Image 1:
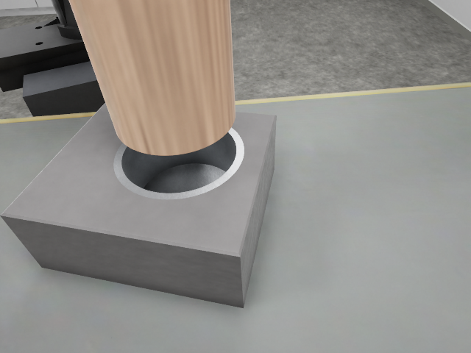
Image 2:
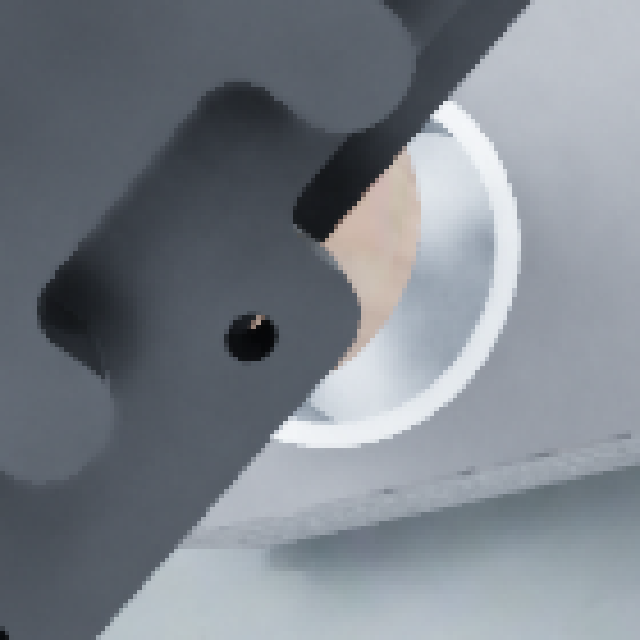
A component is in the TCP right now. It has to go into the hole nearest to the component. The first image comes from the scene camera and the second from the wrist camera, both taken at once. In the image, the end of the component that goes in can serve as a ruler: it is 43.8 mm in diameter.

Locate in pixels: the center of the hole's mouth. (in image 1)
[179, 152]

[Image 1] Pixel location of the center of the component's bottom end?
[176, 117]

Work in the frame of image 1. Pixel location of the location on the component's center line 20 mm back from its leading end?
[166, 66]

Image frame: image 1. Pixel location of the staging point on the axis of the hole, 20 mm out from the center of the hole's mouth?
[170, 109]

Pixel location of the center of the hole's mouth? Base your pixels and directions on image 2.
[334, 255]

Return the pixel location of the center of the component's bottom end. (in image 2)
[262, 227]

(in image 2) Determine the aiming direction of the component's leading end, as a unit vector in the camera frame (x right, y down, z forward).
[0.41, 0.19, 0.89]

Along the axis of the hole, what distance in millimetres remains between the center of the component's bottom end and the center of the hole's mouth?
17.9 mm

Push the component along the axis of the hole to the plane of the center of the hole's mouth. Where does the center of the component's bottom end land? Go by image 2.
[318, 249]

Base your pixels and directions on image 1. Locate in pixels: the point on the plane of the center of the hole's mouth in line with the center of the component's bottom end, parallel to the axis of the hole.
[183, 154]

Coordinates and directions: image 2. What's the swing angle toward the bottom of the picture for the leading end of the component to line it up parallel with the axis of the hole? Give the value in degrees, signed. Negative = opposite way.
-1

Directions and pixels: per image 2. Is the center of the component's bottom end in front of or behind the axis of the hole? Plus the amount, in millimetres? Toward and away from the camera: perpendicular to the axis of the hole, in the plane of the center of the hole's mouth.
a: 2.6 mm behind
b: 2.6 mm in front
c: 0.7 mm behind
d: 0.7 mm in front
a

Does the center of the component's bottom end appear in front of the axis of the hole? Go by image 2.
no
